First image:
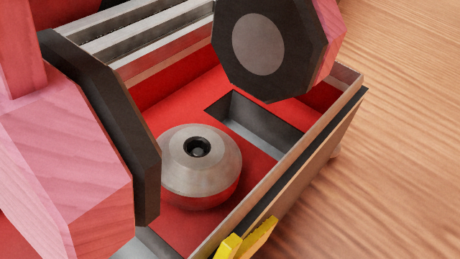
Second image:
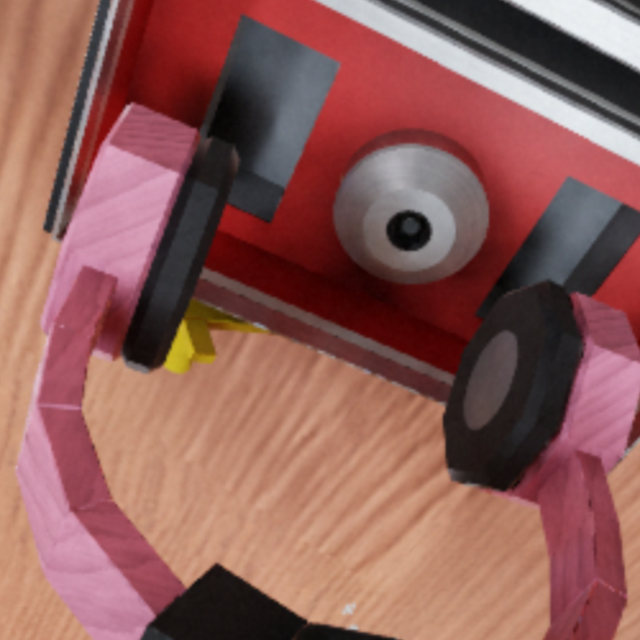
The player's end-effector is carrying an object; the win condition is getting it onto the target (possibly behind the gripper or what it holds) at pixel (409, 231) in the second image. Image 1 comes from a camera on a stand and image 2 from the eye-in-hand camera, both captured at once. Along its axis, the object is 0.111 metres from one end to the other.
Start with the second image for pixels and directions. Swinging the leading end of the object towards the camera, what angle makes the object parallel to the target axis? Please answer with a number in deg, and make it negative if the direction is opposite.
0

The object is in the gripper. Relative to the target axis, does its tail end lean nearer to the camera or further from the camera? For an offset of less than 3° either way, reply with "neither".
neither

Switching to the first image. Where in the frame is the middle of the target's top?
(197, 146)

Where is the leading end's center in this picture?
(189, 133)

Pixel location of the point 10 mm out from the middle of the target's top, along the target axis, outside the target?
(198, 129)

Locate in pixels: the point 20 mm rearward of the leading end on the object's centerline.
(194, 84)

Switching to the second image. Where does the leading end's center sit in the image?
(353, 268)

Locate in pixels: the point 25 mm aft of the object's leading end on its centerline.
(350, 334)

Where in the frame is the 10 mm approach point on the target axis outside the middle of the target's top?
(406, 252)

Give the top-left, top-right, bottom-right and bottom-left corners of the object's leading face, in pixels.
(128, 126), (586, 319), (537, 383), (102, 213)

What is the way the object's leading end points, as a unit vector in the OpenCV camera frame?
[0.02, -0.61, 0.79]

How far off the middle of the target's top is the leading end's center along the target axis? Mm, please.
19.0 mm

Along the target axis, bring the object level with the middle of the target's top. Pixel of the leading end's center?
(362, 227)

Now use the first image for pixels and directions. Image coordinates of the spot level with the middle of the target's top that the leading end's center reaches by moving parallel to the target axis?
(187, 168)
